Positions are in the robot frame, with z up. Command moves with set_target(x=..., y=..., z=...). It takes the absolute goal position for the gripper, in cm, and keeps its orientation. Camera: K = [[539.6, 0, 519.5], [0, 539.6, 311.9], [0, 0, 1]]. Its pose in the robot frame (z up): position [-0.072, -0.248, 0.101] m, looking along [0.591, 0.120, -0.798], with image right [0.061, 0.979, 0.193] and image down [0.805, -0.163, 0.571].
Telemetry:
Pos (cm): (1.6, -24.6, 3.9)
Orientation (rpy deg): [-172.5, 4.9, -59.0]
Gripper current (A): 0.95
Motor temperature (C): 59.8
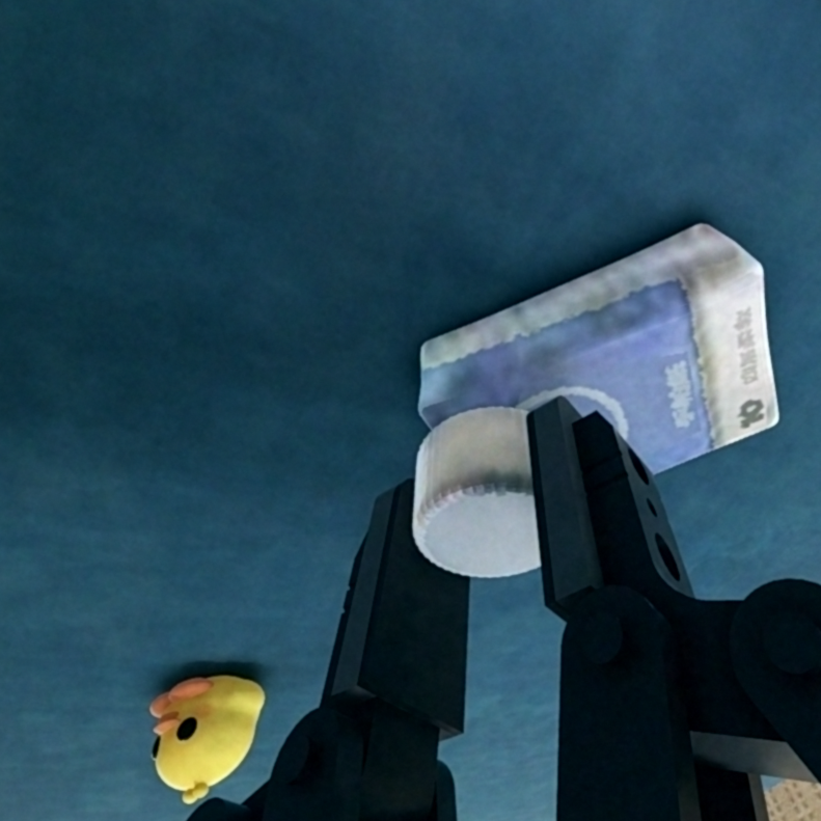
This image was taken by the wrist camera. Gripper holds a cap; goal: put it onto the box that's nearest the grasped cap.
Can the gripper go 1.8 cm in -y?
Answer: set_target(x=1.6, y=-26.4, z=3.9)
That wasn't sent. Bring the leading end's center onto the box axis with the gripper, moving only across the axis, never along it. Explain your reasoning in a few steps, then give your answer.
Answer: Now at (1.6, -24.6, 3.9)
Move by (0.6, 2.9, 0.0)
x: 1.6 + 0.6 = 2.2
y: -24.6 + 2.9 = -21.7
z: 3.9 + 0.0 = 3.9
Answer: set_target(x=2.2, y=-21.7, z=3.9)
